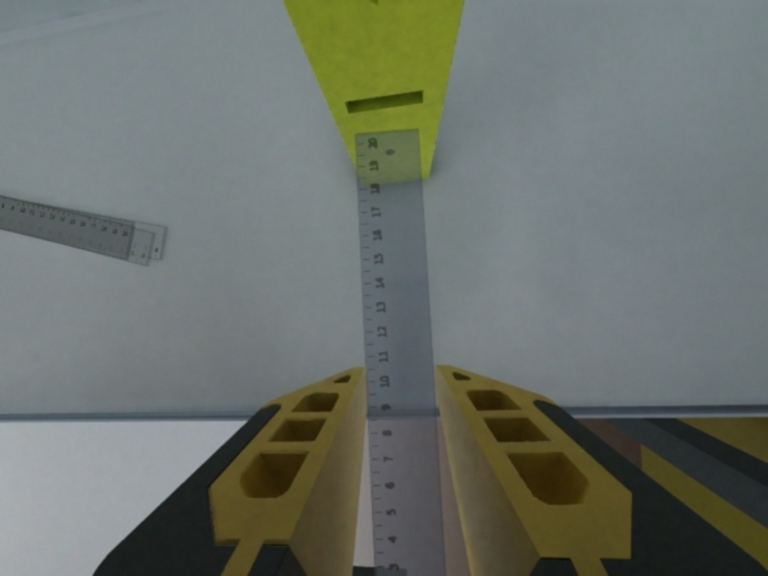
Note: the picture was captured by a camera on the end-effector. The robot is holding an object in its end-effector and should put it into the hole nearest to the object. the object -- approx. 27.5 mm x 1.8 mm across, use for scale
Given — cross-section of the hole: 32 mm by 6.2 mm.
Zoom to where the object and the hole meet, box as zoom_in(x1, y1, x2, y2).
zoom_in(140, 0, 540, 400)
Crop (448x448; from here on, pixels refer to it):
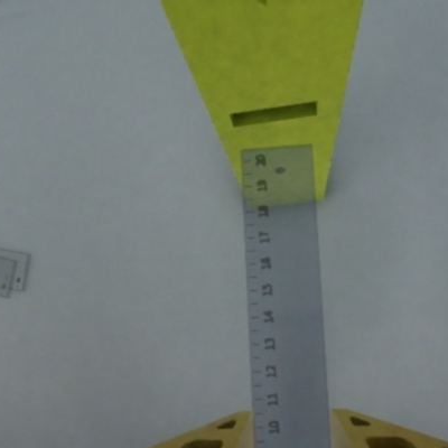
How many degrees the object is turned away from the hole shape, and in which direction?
3° clockwise
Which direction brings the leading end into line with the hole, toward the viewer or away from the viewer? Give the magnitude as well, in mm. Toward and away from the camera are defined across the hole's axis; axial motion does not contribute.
toward, 5 mm
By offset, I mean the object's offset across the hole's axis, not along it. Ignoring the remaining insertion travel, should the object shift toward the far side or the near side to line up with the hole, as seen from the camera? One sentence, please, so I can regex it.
It should shift toward the near side.
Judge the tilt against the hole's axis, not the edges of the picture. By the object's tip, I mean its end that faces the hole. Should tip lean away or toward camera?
toward
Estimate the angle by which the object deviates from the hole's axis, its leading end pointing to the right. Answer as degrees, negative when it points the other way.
0
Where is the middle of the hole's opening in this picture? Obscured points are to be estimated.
(273, 114)
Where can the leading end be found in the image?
(276, 148)
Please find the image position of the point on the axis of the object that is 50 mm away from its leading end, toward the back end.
(283, 276)
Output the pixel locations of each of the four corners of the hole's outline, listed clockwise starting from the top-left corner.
(229, 114), (318, 100), (317, 115), (233, 127)
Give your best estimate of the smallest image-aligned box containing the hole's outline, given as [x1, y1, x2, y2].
[229, 100, 318, 127]
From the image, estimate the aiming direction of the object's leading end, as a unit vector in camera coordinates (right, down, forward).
[-0.05, -1.00, 0.06]
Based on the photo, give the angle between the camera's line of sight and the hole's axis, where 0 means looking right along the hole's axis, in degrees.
50 degrees
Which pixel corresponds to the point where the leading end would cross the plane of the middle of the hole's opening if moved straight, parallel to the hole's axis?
(274, 124)
